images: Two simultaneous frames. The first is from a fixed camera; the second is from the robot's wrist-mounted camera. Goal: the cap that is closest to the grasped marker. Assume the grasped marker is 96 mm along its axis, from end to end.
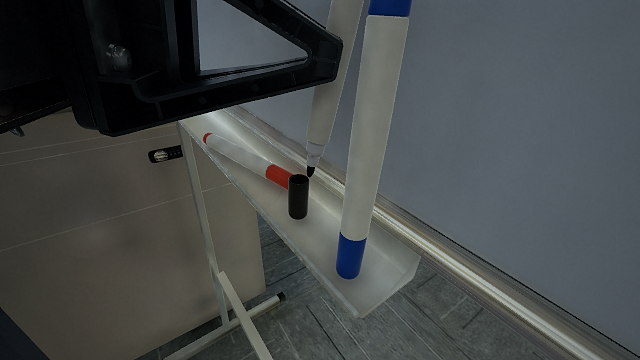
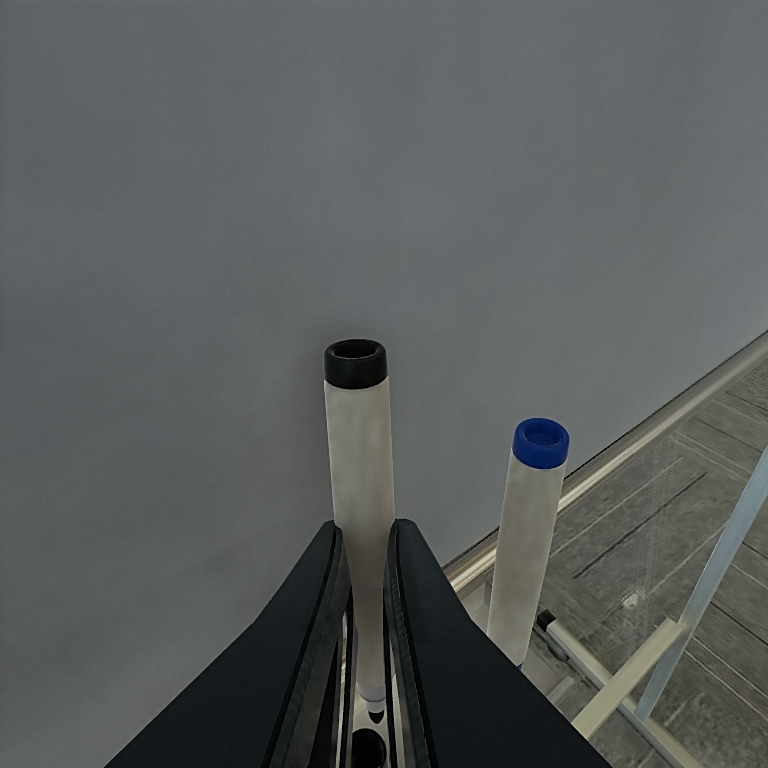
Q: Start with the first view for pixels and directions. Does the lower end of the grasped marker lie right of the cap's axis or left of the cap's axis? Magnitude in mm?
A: 5.1 mm right

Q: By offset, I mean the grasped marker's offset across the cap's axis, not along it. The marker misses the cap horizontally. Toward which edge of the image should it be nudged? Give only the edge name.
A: left

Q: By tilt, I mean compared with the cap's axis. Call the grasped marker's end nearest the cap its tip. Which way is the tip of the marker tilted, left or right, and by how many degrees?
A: Left, 10 degrees

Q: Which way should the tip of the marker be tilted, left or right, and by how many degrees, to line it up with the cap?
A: Right, 10 degrees

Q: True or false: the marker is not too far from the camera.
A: True

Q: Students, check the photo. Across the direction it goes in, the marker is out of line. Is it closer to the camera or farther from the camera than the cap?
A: Closer
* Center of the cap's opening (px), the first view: (298, 179)
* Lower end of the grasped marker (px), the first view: (309, 177)
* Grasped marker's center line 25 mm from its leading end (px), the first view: (319, 129)
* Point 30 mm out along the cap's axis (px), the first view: (298, 121)
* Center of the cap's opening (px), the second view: (364, 752)
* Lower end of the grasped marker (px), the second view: (376, 721)
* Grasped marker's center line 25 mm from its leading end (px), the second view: (372, 650)
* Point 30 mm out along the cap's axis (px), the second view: (356, 692)
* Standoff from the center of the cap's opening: 3.3 mm
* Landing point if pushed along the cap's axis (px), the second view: (377, 727)
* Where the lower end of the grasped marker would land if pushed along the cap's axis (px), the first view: (308, 182)

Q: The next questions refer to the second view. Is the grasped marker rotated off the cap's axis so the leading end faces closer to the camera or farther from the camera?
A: Closer

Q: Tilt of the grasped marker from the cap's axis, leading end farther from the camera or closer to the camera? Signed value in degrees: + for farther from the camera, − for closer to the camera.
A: -10
